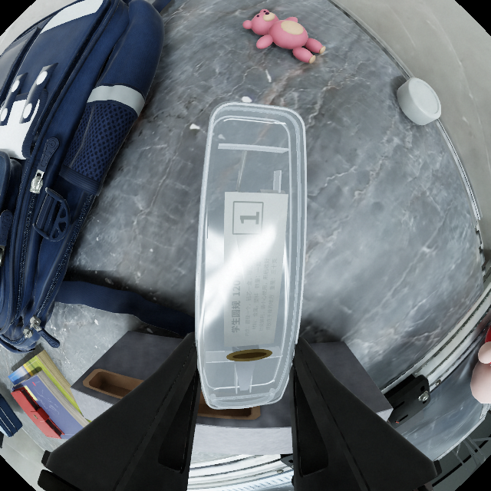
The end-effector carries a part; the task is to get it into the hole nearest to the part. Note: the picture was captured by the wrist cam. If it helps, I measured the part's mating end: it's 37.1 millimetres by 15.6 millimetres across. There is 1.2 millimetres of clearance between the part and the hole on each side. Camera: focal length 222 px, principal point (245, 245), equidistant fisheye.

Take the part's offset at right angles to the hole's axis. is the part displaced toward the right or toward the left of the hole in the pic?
toward the right

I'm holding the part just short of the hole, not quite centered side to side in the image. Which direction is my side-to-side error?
Rightward.

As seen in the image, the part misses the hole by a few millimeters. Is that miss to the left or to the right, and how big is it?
To the right, 14.2 mm

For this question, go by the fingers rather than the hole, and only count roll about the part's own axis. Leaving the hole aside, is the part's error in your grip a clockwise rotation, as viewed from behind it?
No

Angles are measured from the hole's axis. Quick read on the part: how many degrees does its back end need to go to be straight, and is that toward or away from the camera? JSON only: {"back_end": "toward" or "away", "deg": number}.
{"back_end": "away", "deg": 9}

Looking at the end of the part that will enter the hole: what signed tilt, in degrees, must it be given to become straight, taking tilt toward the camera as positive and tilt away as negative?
9°

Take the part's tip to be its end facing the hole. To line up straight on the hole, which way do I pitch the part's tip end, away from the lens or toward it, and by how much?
Toward the lens, 9°

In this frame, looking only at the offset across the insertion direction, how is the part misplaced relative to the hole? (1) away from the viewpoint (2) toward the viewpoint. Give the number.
2

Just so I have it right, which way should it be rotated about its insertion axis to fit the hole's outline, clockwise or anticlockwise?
Clockwise

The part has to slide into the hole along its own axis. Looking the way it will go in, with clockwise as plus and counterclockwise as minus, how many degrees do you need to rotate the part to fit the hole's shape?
+11°
